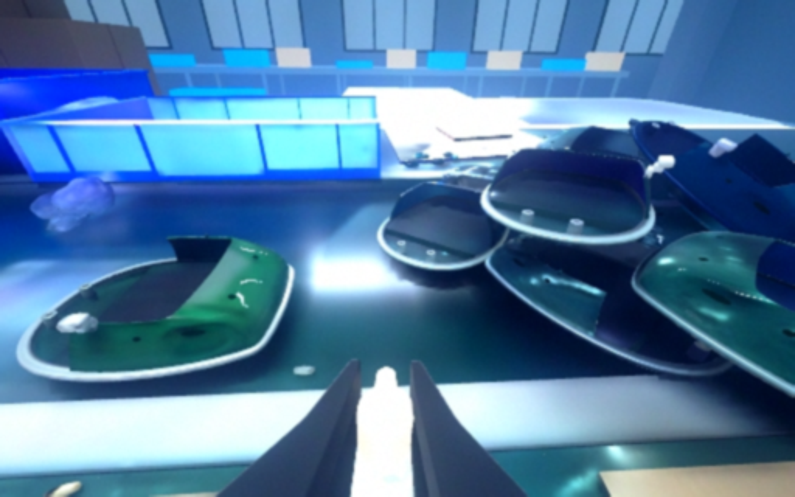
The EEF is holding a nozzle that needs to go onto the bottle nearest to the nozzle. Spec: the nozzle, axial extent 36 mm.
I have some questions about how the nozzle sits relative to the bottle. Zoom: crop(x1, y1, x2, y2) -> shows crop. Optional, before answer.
crop(290, 317, 470, 497)
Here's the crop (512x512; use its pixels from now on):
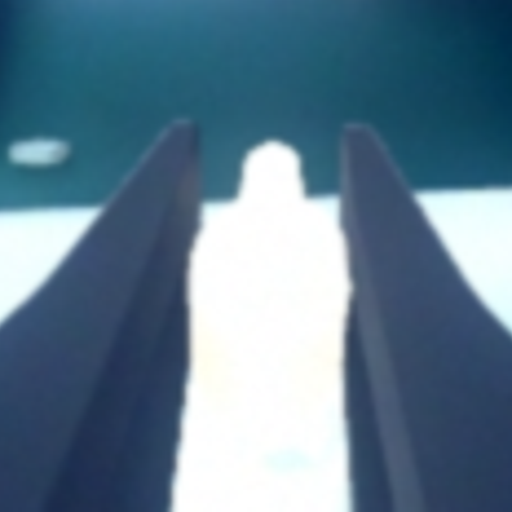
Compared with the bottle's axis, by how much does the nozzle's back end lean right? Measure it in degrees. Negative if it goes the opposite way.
0
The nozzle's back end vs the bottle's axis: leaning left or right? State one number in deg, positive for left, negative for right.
0
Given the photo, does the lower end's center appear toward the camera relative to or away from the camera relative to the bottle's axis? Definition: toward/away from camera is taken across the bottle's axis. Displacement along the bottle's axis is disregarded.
Away
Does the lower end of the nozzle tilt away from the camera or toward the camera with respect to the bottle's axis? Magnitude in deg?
3 deg away
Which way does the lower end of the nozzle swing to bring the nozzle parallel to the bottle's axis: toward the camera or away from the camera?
Toward
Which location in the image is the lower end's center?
[268, 351]
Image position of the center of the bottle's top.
[286, 424]
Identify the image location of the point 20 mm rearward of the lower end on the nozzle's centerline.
[265, 254]
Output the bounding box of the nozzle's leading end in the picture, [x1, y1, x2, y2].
[191, 275, 345, 439]
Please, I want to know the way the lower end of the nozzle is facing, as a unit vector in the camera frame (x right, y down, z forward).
[-0.01, 0.83, 0.57]
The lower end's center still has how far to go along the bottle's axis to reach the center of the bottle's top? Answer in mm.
11.7 mm
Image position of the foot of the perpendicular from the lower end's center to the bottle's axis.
[286, 371]
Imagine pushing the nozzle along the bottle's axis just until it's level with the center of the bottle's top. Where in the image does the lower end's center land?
[269, 405]
